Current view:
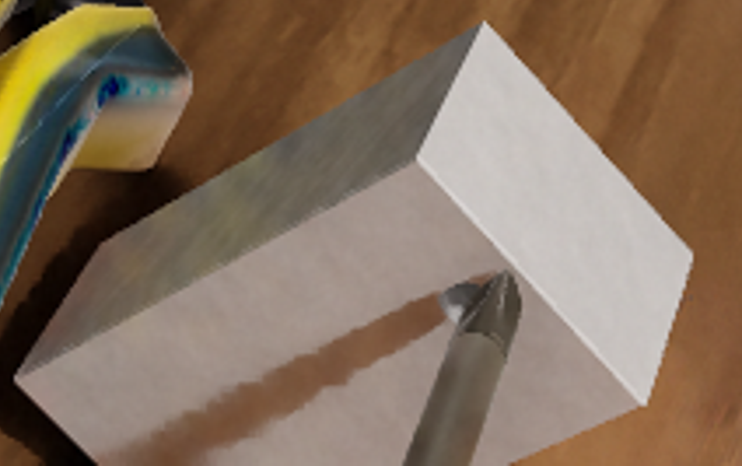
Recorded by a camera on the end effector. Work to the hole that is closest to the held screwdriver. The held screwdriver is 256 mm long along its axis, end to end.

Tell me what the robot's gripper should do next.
Swing the held screwdriver's tail end 9.5° away from the viewer, pivoting on its leading end. Move the held screwdriver 0.22 cm to the left and 0.79 cm away from the viewer. Then slide it straight in.
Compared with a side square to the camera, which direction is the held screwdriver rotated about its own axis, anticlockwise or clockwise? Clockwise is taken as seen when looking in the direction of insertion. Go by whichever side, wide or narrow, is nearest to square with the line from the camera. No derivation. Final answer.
Clockwise
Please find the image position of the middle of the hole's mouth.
(469,307)
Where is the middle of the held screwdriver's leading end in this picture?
(507,272)
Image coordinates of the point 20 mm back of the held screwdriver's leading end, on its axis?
(463,388)
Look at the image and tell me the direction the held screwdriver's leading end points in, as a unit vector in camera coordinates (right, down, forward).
[0.19, -0.35, 0.92]
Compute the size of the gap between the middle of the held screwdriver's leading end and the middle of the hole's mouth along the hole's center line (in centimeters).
0.10 cm
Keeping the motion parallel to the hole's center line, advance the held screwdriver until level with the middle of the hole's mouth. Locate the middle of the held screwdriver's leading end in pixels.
(510,265)
